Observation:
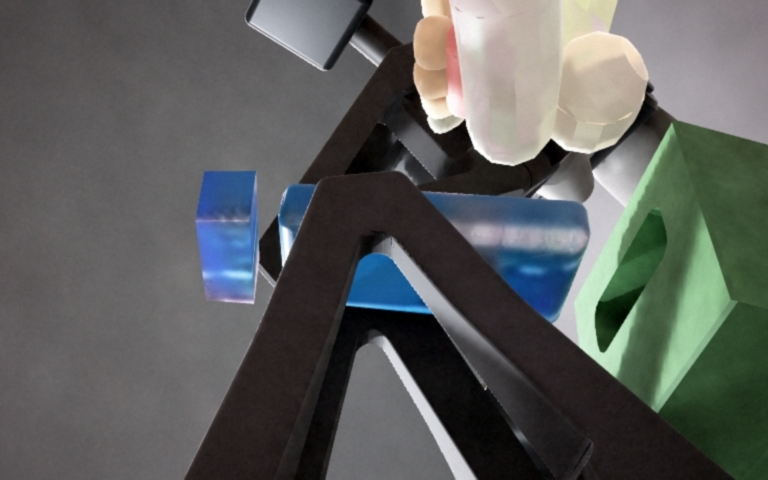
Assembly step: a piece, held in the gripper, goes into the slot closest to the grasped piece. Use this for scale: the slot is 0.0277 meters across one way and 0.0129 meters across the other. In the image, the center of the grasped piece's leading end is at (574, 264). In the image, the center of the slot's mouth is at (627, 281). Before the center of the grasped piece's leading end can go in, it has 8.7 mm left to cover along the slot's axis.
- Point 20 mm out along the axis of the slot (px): (517, 253)
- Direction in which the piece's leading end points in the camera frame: [0.99, 0.07, 0.07]
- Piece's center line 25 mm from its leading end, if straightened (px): (438, 230)
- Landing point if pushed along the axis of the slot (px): (620, 276)

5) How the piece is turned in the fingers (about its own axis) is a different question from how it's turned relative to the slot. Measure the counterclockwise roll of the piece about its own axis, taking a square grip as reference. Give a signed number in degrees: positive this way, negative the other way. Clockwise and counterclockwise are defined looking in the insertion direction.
6

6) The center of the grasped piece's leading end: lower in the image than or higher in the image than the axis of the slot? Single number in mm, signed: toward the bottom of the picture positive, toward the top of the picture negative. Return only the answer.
-0.6

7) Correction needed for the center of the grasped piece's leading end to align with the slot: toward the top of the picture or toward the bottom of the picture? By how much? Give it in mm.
0.6 mm down

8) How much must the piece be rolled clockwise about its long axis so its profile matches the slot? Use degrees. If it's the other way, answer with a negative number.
-8

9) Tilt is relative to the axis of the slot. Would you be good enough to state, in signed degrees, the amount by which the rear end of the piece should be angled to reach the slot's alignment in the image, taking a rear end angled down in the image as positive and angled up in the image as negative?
-10°

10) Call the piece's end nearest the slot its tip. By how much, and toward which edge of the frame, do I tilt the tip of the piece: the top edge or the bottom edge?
10° toward the bottom edge

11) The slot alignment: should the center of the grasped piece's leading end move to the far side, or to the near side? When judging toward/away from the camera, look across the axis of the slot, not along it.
Near side

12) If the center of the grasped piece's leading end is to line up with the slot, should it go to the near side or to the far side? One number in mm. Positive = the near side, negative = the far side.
3.8
